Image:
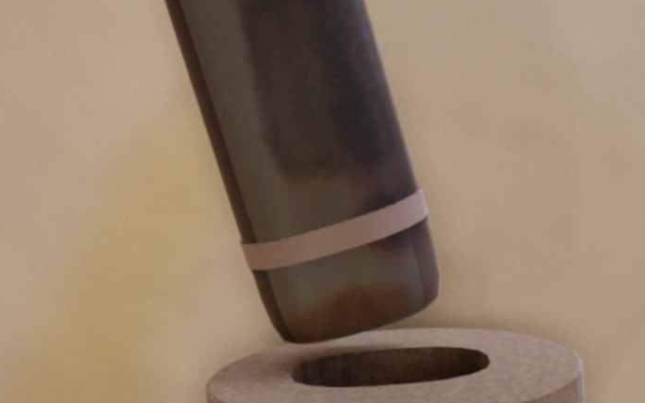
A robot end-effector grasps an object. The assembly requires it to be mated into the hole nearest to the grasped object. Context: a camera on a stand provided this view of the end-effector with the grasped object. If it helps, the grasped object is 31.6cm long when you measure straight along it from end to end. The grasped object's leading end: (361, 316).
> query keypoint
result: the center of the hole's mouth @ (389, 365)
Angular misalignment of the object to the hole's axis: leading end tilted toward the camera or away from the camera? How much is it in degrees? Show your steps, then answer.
If it were straight, the object would be seen about 80° from end-on
It's seen about 73° from end-on
Its rear end leans 80 - 73 = 7° toward the camera, so its leading end points away from the camera
=> Away, 7°

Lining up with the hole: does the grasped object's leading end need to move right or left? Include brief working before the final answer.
Leading end at (361, 316), hole at (389, 365)
Gap along the axis ≈ 7.2 mm
Pushed straight in, it lands at (364, 356)
Its miss has a component of 23.7 px left
Scale that way ≈ 5.88 px/mm
Offset = 23.7 / 5.88 = 4.0 mm
=> Right

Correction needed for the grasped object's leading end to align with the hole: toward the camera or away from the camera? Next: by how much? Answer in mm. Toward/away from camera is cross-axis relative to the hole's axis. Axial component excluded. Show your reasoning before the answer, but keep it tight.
Leading end at (361, 316), hole at (389, 365)
Gap along the axis ≈ 7.2 mm
Pushed straight in, it lands at (364, 356)
Its miss has a component of 10.8 px away from the camera
Scale that way ≈ 1.34 px/mm
Offset = 10.8 / 1.34 = 8.1 mm
=> Toward, 8.1 mm

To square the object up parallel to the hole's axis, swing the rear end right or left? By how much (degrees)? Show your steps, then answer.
Leading end at (361, 316)
50 mm back along its center line: (274, 32)
If it were straight, that would be at (337, 21)
The difference has a component of 61.9 px left
At about 6.09 px/mm, that's 61.9 / 6.09 = 10.2 mm
Its rear end leans asin(10.2 / 50) = 12° that way, so its leading end points right
=> Right, 12°

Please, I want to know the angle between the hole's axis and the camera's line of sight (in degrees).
77°

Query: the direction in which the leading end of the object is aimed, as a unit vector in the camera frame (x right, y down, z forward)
[0.30, 0.93, 0.23]

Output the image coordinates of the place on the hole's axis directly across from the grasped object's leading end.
(386, 323)
